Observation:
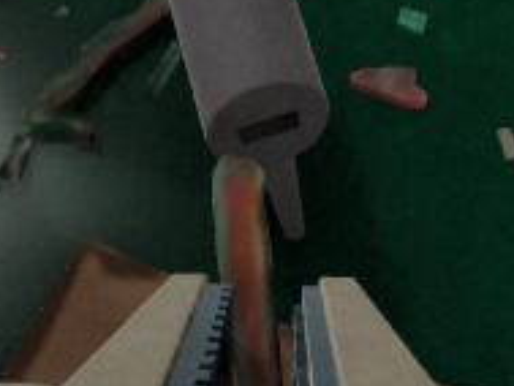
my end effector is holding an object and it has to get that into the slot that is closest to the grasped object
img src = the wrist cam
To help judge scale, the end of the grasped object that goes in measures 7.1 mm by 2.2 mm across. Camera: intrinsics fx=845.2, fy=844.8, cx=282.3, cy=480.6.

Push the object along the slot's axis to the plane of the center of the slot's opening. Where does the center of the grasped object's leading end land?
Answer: [219, 101]
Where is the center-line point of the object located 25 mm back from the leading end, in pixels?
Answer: [254, 347]
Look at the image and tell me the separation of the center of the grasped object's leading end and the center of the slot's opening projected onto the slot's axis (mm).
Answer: 8 mm
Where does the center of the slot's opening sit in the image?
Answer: [268, 128]
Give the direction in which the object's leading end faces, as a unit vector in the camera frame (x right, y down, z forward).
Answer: [-0.11, -0.99, 0.05]
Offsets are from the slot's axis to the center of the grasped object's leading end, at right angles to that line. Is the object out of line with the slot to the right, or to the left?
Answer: left
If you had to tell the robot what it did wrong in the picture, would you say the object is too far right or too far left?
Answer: I'd say it's too far left.
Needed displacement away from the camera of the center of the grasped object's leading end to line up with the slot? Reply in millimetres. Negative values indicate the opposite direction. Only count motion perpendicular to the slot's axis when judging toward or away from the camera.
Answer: 8
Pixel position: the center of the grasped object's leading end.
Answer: [234, 156]
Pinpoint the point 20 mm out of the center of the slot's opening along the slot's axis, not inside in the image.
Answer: [304, 253]
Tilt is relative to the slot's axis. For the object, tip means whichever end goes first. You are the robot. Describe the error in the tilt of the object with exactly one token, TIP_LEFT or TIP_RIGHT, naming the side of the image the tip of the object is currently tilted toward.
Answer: TIP_RIGHT
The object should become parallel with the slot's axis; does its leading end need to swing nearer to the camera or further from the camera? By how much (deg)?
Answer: further, 10 degrees
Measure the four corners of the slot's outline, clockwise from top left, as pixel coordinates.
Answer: [235, 129], [297, 109], [300, 127], [240, 145]
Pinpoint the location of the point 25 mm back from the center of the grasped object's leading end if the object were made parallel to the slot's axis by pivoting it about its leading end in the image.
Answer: [281, 330]
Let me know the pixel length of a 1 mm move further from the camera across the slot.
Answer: 4.5
